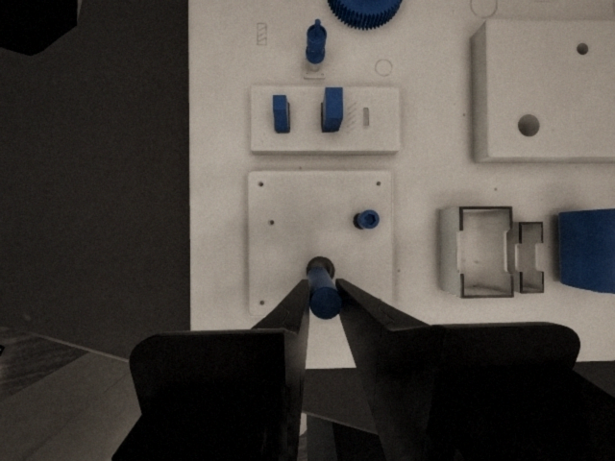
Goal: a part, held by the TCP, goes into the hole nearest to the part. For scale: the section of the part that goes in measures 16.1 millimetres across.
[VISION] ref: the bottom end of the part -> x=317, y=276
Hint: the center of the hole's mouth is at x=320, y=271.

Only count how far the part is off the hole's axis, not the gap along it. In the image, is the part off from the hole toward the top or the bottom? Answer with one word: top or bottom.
bottom
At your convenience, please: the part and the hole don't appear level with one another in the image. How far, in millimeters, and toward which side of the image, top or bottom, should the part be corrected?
Toward the top, 4.1 mm
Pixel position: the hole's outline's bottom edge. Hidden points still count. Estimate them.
x=320, y=282
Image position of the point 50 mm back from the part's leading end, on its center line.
x=326, y=303
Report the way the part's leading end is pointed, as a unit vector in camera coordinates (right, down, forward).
[-0.02, 0.00, 1.00]
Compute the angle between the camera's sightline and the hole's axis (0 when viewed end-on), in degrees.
13.3°
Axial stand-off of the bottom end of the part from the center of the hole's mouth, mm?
Unclear when looking along the axis: probably 0 to 3 mm. A side view would help.
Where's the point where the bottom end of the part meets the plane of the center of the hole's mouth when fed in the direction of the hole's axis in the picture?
x=317, y=276
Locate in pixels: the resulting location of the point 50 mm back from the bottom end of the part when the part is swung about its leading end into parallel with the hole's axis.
x=326, y=302
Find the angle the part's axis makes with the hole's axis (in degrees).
0.5°
